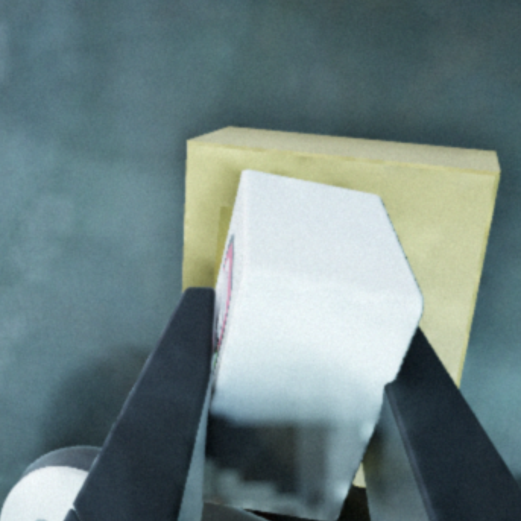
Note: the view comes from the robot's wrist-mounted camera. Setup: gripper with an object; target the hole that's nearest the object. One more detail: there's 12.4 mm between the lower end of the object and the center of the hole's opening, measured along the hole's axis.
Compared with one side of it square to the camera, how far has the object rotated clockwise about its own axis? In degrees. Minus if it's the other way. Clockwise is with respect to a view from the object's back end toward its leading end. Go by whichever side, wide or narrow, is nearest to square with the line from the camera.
19
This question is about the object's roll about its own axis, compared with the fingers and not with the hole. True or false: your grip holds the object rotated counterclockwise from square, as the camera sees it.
False
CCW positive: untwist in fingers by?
+11°
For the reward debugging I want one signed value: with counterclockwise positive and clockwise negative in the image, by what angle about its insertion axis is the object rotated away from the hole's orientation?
-10°
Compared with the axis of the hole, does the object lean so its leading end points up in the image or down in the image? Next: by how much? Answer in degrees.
12 deg up
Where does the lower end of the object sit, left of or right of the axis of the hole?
right
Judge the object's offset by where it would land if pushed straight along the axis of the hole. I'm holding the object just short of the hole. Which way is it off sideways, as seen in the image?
Right.
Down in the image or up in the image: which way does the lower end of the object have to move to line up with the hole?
down
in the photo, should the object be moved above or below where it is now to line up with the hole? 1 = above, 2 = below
2
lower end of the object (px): (281, 284)
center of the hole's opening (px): (270, 313)
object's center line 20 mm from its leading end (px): (289, 360)
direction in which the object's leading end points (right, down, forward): [0.03, -0.52, 0.85]
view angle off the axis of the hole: 25 deg
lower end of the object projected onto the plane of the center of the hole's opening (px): (299, 262)
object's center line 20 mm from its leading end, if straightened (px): (245, 330)
